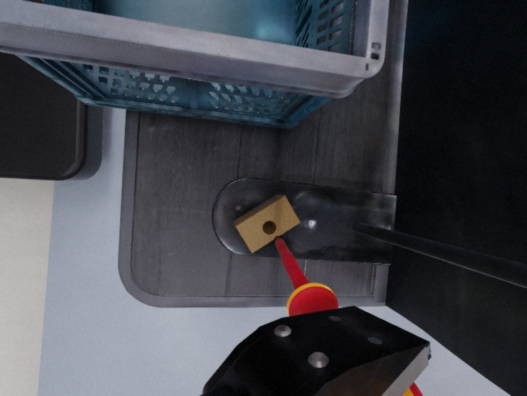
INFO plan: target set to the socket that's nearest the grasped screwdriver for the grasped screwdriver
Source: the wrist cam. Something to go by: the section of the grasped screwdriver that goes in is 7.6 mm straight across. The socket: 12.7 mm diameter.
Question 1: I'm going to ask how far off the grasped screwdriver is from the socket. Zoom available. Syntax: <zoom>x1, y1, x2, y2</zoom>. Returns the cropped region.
<zoom>220, 190, 320, 290</zoom>
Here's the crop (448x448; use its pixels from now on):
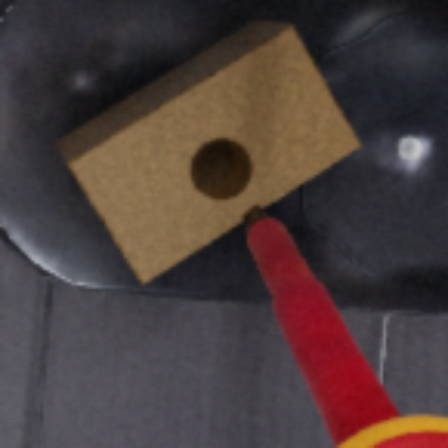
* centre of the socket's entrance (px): (221, 169)
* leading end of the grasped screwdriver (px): (252, 210)
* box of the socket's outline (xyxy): [190, 138, 252, 200]
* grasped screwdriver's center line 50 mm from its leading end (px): (303, 312)
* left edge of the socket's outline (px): (190, 170)
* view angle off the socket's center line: 15°
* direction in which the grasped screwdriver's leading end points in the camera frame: [-0.12, -0.19, 0.97]
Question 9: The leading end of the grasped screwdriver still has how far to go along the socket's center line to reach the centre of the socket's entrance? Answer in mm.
Hard to tell from nearly end-on: roughly 0 to 22 mm. A look from the side would help.
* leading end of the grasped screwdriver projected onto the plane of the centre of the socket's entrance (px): (245, 204)
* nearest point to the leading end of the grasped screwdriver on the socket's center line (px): (228, 174)
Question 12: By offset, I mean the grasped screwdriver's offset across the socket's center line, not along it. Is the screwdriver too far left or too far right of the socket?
right
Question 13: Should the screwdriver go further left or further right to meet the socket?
left
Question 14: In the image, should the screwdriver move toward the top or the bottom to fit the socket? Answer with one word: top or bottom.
top
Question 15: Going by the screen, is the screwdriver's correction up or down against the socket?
The correction is up on the screen.
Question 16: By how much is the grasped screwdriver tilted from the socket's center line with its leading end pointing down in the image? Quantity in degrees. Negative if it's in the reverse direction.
-8
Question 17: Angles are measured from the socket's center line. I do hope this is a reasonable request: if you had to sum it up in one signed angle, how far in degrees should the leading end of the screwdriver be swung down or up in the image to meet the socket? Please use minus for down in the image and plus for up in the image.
-8°
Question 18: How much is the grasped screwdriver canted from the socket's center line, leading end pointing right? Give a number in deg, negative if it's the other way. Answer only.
4
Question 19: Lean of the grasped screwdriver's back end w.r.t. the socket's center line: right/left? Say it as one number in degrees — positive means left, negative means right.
4
